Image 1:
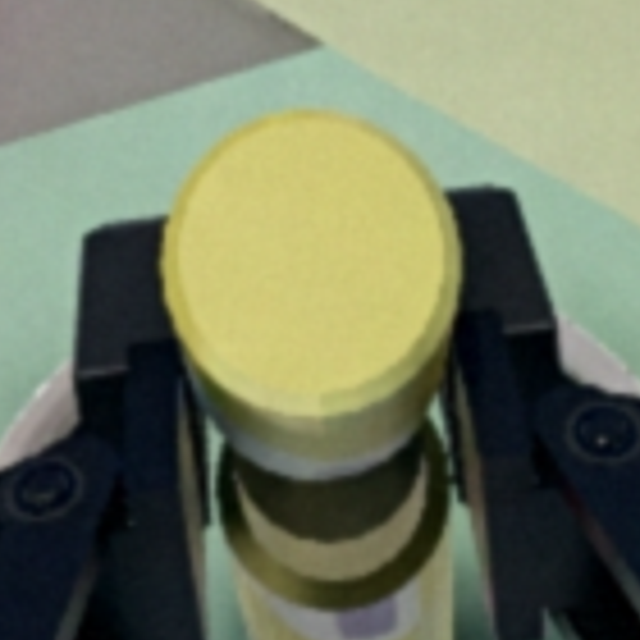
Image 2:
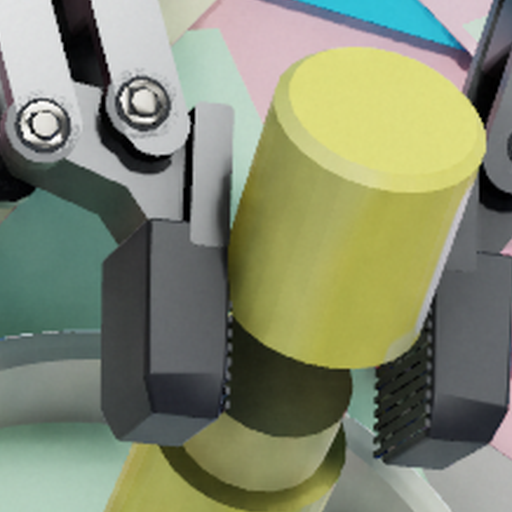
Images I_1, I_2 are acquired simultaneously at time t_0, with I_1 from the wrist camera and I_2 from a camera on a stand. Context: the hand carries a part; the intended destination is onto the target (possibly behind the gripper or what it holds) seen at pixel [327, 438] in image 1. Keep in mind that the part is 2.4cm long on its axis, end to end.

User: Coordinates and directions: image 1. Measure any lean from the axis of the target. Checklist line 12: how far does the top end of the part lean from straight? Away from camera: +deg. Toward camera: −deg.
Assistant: -10°
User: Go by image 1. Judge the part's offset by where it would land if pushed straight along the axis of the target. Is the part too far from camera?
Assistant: Yes
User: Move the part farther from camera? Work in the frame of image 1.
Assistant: No
